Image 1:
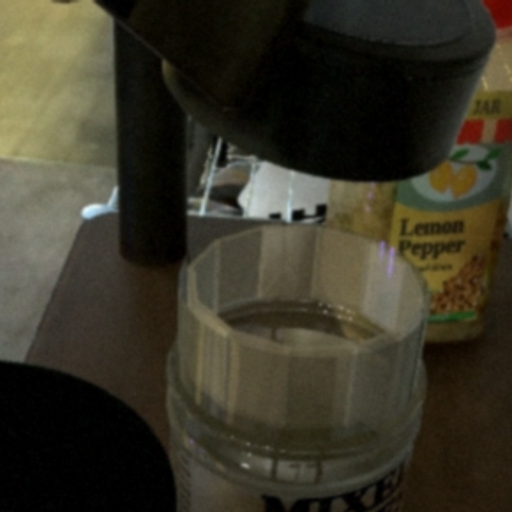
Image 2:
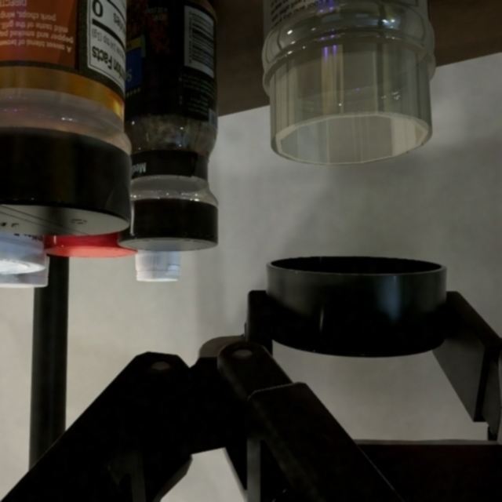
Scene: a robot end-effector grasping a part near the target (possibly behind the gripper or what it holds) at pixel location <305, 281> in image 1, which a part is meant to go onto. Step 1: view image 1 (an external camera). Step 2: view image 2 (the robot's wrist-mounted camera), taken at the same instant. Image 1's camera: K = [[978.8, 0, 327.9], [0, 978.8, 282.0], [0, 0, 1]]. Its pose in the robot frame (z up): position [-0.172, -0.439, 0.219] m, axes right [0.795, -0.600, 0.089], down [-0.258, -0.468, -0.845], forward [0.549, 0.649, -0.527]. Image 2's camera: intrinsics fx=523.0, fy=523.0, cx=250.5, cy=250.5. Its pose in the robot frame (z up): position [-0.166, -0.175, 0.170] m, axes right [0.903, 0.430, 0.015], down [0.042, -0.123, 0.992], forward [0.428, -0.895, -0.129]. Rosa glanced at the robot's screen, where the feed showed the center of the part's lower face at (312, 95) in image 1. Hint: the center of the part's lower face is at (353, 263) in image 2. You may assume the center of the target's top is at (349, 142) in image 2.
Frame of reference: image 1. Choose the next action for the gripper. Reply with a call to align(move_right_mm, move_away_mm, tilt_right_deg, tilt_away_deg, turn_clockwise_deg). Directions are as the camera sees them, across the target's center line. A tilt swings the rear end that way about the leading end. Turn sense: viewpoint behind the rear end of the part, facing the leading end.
align(1.9, -0.2, -10, 6, 0)
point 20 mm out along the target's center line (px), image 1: (313, 193)
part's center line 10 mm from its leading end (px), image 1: (326, 46)
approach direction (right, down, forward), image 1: [-0.09, 0.85, 0.53]
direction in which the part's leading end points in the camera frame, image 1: [-0.27, 0.76, 0.60]
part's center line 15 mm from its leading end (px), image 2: (352, 311)
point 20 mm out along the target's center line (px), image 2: (351, 203)
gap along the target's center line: 39 mm
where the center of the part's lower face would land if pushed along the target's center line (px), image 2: (348, 140)
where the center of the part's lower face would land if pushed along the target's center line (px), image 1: (296, 280)
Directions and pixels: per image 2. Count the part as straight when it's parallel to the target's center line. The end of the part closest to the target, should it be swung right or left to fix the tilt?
It should be swung left.
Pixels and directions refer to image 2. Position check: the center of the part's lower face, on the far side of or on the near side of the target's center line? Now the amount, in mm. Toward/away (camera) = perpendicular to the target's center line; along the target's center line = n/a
2 mm to the near side
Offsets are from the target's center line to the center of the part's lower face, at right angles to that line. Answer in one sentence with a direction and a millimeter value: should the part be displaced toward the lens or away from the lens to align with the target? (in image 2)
It should be displaced 2 mm away from the lens.
